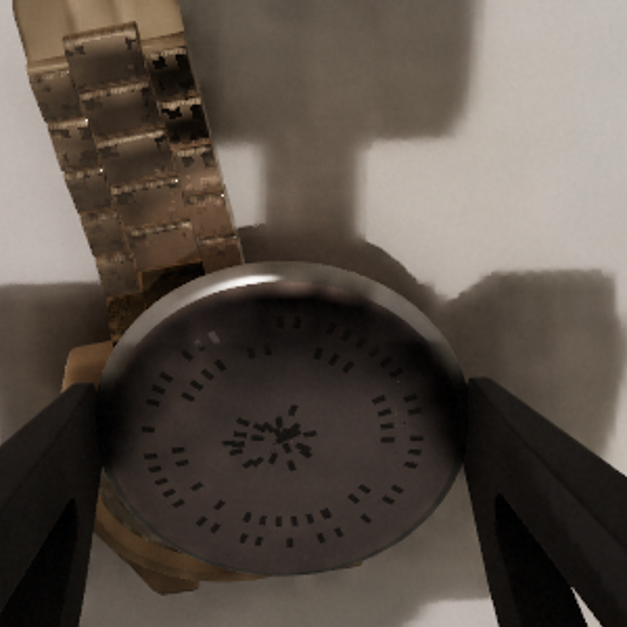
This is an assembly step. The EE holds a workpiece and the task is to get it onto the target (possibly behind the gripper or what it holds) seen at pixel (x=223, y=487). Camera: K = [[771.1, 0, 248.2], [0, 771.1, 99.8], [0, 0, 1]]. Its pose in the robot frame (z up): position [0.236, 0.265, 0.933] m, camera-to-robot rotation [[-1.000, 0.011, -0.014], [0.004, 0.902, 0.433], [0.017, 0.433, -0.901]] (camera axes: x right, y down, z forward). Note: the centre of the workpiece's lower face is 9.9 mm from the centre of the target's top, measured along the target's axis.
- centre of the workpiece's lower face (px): (281, 425)
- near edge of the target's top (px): (218, 372)
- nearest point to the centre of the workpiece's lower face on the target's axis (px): (223, 544)
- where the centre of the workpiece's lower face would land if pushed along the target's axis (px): (277, 372)
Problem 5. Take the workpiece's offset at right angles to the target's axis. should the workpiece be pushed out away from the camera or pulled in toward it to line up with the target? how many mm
pushed out away from the camera, 25.4 mm
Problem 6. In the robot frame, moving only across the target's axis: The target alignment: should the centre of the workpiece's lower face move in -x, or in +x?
+x
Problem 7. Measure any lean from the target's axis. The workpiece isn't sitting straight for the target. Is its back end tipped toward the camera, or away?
Toward
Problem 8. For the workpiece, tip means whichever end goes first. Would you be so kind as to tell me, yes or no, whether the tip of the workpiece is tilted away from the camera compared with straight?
Yes
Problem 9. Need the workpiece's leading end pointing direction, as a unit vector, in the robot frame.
[-0.02, 0.14, -0.99]
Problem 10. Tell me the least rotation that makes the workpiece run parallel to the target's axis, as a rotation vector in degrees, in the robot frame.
[-8, -1, 0]
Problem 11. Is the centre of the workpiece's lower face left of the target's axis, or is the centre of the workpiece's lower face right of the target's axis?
right
